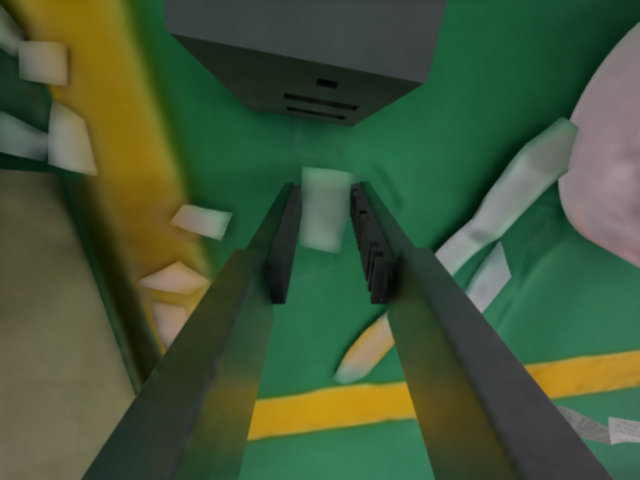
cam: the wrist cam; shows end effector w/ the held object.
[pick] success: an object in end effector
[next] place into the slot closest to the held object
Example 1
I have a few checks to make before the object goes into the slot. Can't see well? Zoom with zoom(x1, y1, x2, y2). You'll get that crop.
zoom(220, 40, 470, 290)
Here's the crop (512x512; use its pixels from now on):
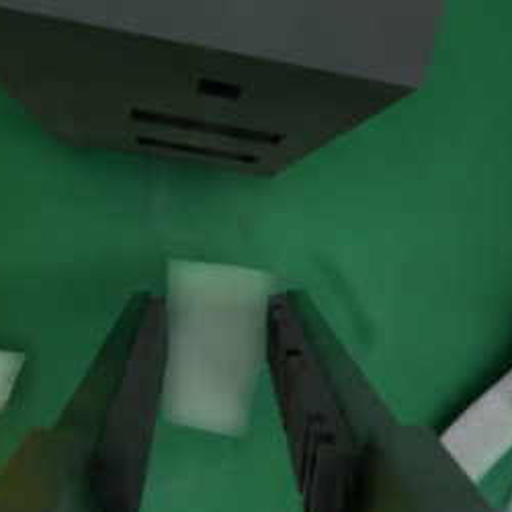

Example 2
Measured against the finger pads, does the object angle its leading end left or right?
right

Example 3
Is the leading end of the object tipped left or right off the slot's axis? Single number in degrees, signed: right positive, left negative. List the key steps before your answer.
Leading end at (226, 265)
30 mm back along its center line: (204, 409)
If it were straight, that would be at (205, 407)
The difference has a component of 0.6 px left
At about 4.62 px/mm, that's 0.6 / 4.62 = 0.1 mm
Its rear end leans asin(0.1 / 30) = 0° that way
Answer: 0

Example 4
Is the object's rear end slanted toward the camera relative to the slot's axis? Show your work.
If it were straight, the object would be seen about 92° from end-on
It's seen about 88° from end-on
Its rear end leans 92 - 88 = 4° toward the camera, so its leading end points away from the camera
Answer: yes

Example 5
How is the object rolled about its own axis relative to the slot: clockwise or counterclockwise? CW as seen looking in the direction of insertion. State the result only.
counterclockwise
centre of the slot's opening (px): (206, 127)
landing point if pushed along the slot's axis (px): (245, 133)
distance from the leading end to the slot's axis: 7.2 mm
